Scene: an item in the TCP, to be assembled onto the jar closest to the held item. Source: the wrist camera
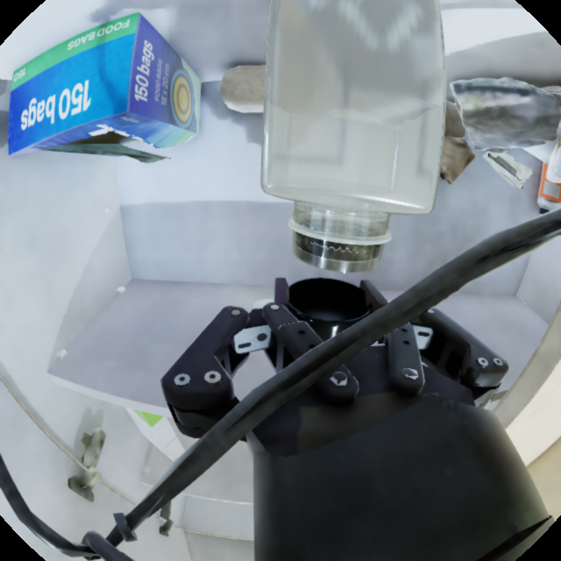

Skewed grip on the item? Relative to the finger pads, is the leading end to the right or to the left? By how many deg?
0°
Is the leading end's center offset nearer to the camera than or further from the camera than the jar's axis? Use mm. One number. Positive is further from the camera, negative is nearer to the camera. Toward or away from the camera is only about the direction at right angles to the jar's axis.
0.5
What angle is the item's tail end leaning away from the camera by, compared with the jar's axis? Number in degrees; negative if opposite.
-1
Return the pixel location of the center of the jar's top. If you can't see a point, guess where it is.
(336, 254)
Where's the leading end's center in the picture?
(329, 296)
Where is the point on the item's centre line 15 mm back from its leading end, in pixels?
(326, 317)
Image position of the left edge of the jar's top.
(293, 248)
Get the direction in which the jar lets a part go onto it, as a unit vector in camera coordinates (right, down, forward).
[0.05, -0.89, -0.45]
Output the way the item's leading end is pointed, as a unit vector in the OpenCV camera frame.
[0.03, -0.90, -0.43]
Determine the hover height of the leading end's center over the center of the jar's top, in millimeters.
27.1 mm
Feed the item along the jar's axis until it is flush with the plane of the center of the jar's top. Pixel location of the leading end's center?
(335, 254)
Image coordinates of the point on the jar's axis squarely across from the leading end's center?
(330, 296)
